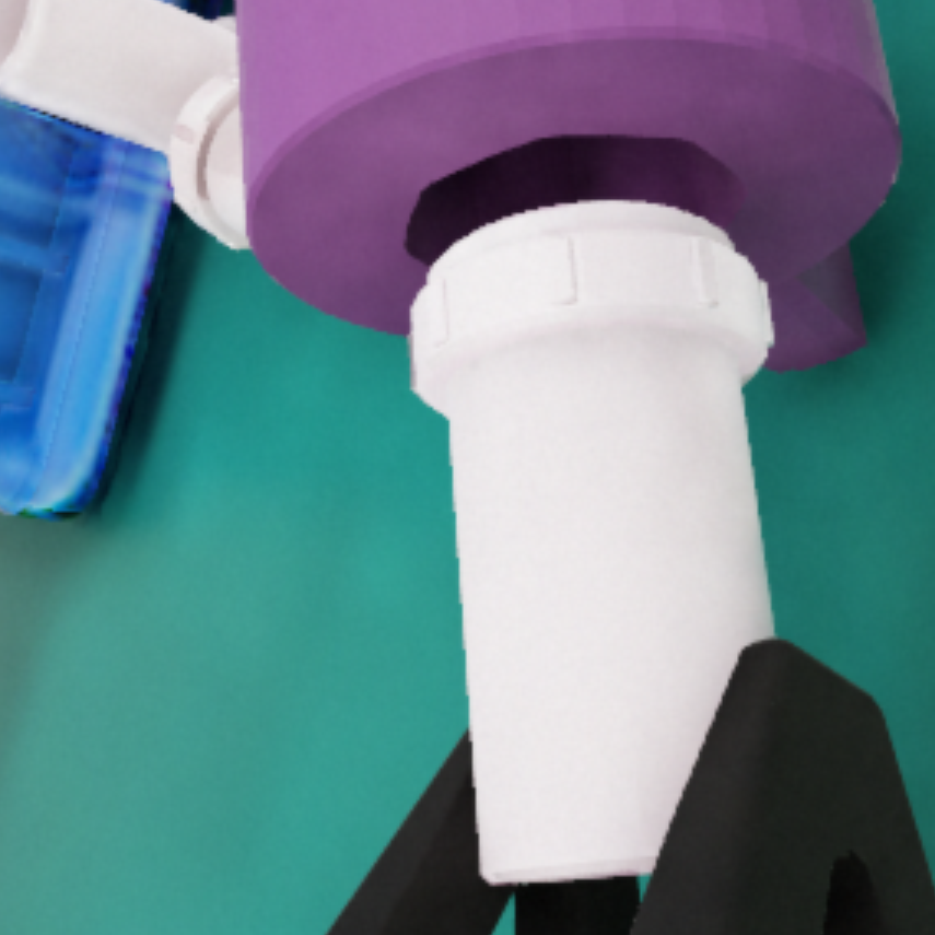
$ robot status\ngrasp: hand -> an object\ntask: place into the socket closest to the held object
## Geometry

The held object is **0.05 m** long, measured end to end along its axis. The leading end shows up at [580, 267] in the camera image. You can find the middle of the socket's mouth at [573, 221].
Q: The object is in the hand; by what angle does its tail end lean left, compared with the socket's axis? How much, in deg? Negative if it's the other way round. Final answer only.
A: 1.1
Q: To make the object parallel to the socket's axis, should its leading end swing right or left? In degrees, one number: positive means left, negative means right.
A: 1.1
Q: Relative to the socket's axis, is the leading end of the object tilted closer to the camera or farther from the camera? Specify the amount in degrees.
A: closer, 0.7 degrees
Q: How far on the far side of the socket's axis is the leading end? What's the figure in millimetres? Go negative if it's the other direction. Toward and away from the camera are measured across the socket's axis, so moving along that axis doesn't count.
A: -5.1
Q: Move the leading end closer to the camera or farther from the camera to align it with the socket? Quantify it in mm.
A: farther, 5.1 mm
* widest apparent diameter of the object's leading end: 307 px
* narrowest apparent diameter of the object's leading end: 125 px
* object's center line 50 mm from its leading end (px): [642, 865]
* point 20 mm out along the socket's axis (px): [599, 426]
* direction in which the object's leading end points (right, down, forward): [-0.08, -0.95, 0.31]
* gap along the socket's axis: 7.0 mm
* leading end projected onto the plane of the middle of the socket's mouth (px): [571, 195]
